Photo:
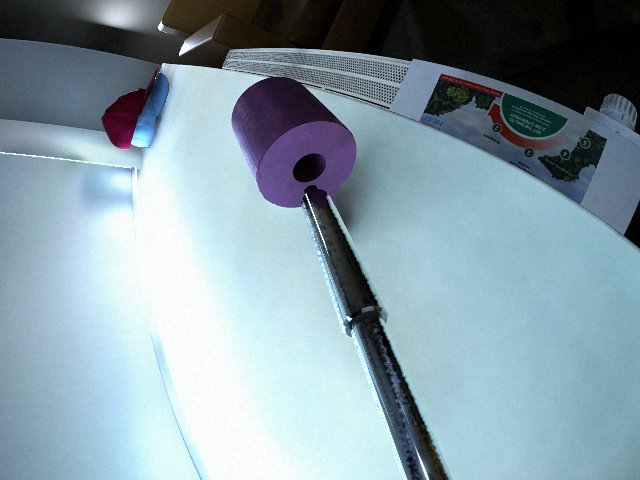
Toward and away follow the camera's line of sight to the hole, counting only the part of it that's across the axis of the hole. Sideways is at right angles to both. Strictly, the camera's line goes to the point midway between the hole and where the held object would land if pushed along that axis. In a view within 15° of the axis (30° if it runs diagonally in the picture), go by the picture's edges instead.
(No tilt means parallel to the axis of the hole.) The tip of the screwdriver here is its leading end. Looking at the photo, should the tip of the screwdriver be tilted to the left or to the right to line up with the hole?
To the left.
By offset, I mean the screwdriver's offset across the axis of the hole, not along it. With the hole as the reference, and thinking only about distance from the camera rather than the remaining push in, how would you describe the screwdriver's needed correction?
Further from the camera
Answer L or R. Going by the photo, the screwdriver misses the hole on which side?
L
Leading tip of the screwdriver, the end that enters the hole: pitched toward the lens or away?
Away
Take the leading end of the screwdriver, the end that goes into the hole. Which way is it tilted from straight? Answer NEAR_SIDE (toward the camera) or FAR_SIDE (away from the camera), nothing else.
FAR_SIDE
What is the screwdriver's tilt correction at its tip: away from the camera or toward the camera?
The tip needs 21° toward the camera.
